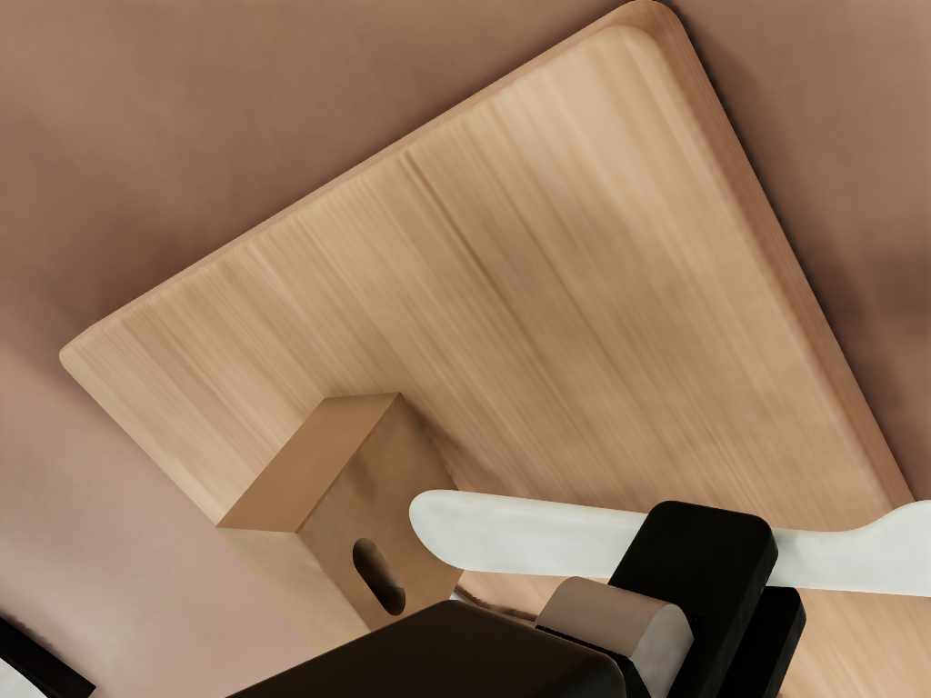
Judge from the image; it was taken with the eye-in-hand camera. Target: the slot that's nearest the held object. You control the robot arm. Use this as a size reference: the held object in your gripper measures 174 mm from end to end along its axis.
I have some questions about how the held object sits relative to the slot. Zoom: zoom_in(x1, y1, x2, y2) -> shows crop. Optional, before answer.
zoom_in(260, 318, 640, 698)
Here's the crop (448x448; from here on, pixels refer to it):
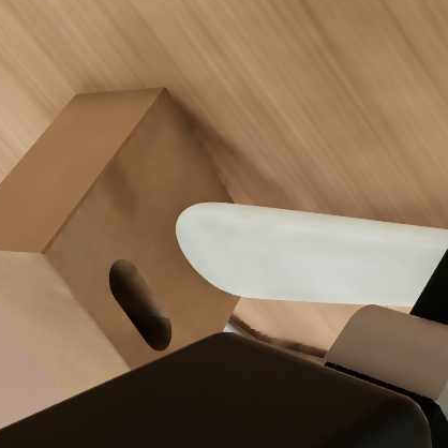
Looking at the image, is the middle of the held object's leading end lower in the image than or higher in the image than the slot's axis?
Higher
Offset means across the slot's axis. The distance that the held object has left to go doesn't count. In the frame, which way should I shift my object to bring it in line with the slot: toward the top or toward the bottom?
bottom
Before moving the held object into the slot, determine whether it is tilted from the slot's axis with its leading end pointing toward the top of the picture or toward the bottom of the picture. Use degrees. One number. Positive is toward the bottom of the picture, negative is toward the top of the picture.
-1
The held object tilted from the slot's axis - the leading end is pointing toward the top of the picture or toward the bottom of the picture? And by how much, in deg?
1° up
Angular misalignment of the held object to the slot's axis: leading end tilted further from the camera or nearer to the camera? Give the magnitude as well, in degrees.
1° further
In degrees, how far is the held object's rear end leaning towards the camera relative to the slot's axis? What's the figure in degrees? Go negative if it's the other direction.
1
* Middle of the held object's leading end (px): (186, 247)
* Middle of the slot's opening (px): (141, 305)
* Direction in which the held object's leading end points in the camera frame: [-0.79, 0.08, 0.60]
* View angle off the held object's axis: 49°
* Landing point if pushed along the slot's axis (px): (146, 245)
